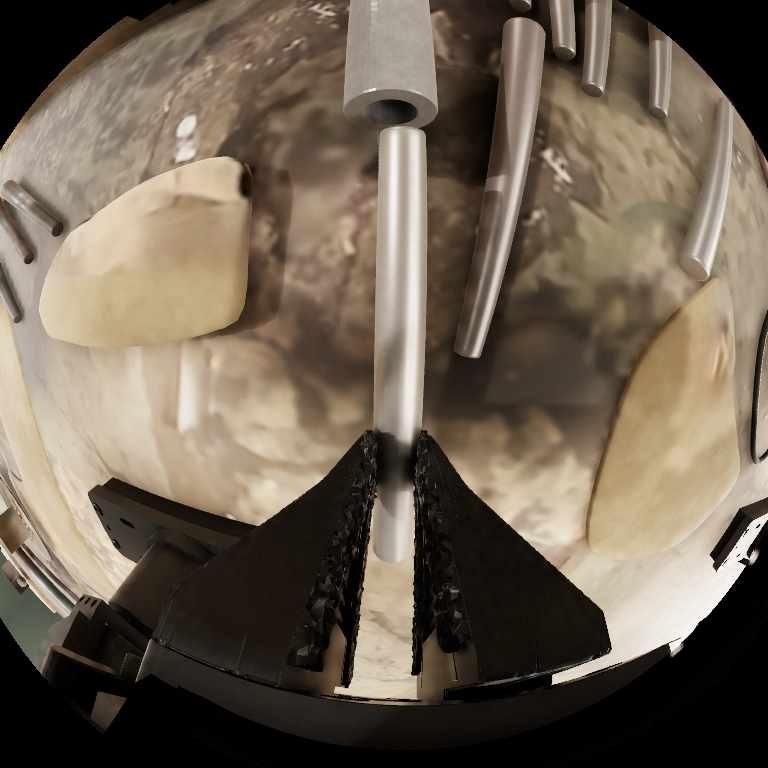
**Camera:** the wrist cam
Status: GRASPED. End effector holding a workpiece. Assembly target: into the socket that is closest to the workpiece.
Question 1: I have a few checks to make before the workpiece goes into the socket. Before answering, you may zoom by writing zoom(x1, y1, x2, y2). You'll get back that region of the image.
zoom(270, 80, 520, 330)
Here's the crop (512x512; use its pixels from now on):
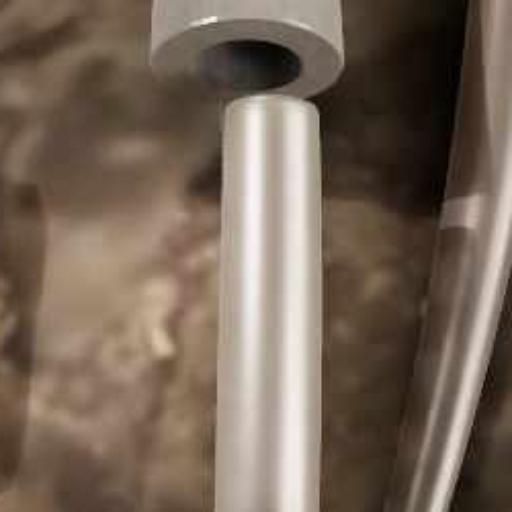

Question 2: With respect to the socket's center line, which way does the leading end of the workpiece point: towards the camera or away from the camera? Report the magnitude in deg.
11° towards

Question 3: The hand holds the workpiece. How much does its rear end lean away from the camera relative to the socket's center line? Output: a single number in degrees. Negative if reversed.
11

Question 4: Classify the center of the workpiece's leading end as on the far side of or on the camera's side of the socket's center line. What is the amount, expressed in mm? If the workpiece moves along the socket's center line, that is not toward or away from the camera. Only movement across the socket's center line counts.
2 mm to the camera's side

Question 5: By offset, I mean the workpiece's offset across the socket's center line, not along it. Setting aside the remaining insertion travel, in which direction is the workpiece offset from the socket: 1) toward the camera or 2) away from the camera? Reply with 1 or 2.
1

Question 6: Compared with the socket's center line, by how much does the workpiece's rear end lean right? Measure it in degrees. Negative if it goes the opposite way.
0

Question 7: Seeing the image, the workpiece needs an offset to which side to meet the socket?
The left

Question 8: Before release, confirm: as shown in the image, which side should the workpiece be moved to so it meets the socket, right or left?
Left

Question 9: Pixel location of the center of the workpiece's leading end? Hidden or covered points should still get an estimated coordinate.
(271, 105)

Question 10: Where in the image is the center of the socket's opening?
(246, 67)

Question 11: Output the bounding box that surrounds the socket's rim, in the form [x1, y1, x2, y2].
[190, 39, 303, 91]

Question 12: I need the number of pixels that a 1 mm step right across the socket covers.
8.6

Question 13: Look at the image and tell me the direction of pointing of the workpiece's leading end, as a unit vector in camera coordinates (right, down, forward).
[0.00, -0.87, -0.50]

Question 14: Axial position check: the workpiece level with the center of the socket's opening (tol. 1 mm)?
No

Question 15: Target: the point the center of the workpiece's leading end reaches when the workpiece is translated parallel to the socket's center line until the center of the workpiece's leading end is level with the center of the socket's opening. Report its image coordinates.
(271, 58)

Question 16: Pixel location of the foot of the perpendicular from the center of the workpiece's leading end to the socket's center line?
(247, 113)

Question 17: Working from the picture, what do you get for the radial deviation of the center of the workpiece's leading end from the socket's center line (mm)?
4
